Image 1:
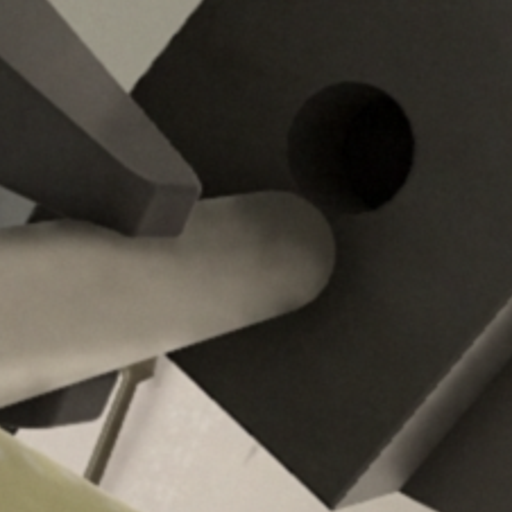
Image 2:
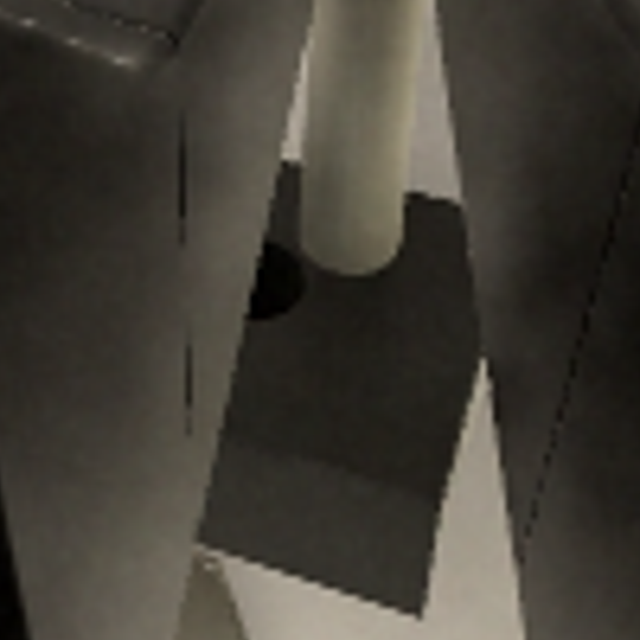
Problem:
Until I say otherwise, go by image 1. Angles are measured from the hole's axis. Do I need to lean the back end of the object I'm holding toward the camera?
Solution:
No.

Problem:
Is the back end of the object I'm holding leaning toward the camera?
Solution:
Yes.

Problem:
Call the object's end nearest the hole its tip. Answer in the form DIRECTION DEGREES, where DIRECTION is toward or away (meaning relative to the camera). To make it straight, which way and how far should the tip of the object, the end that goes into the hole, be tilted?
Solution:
toward 5.7

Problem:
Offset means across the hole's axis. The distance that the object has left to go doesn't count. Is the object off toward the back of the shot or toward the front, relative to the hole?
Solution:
Toward the back

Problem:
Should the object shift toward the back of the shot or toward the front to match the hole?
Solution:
Toward the front

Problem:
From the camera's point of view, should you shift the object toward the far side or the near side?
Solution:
The near side

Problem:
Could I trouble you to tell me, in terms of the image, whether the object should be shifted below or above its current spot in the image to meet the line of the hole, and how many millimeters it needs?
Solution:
Above, 8 mm

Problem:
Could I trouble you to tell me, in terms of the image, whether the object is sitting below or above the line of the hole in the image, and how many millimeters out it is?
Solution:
Below, 8 mm

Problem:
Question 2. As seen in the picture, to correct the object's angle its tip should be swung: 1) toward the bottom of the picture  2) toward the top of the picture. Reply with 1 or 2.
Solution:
1
